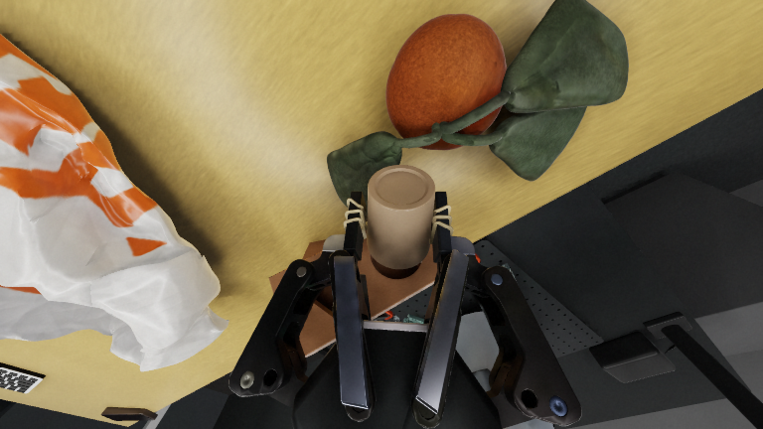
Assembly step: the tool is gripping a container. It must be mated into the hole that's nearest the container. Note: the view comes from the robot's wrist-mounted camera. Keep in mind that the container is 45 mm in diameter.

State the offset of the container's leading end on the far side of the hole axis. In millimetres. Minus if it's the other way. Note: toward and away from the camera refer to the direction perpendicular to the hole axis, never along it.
-1.9
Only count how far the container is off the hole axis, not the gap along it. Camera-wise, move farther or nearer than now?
Farther
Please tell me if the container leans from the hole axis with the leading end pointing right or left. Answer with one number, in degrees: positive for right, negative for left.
3
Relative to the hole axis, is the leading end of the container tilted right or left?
Right
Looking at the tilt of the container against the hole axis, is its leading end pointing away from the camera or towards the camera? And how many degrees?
14° towards
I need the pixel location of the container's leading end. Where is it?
(398, 240)
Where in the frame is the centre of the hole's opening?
(396, 252)
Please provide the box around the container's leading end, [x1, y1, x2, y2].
[367, 216, 429, 269]
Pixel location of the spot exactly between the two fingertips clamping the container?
(399, 197)
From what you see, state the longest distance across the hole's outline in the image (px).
53
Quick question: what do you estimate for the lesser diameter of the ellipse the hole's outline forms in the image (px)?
51
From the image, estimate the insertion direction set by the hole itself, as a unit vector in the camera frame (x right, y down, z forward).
[0.02, 0.43, 0.90]
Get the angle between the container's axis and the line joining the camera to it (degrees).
33
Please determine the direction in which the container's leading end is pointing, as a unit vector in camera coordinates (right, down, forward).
[0.03, 0.64, 0.76]
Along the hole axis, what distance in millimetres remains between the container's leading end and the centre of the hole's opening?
Can't tell exactly from this far: roughly 31 to 52 mm. A closer look would settle it.
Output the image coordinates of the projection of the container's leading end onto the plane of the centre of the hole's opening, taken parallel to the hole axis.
(396, 254)
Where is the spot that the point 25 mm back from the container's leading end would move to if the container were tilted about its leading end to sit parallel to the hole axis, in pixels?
(400, 227)
